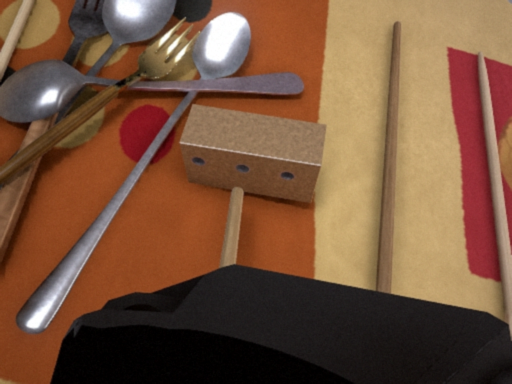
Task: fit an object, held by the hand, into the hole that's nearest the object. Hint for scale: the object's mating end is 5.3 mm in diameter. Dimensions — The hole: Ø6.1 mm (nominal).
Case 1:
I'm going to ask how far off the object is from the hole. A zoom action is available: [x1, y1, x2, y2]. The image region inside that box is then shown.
[140, 120, 270, 250]
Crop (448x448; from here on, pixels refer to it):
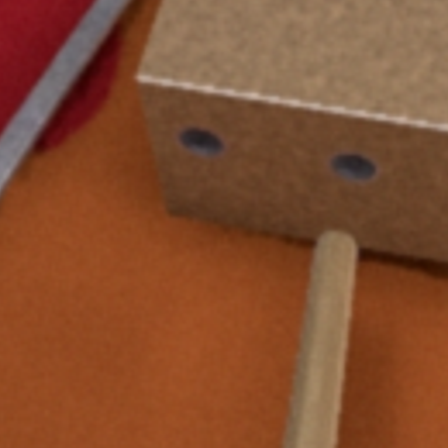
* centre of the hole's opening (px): [353, 167]
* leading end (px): [337, 241]
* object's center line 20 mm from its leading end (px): [321, 361]
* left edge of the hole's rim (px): [330, 161]
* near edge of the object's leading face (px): [340, 227]
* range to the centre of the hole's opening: 19.4 cm
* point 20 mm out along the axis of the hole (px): [322, 297]

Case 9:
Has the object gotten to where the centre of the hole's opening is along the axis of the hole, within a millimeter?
no
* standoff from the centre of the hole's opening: 14 mm
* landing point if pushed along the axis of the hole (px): [359, 148]

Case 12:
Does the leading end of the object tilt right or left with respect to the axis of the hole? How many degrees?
4° left

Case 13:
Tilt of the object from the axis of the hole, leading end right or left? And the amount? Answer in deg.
4° left

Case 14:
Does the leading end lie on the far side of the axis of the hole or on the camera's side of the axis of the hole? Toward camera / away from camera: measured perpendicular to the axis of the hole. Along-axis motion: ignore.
camera's side

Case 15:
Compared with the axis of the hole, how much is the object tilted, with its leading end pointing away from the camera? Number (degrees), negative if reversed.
17

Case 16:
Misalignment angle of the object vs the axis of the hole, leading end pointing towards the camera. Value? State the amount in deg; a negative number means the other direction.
-17
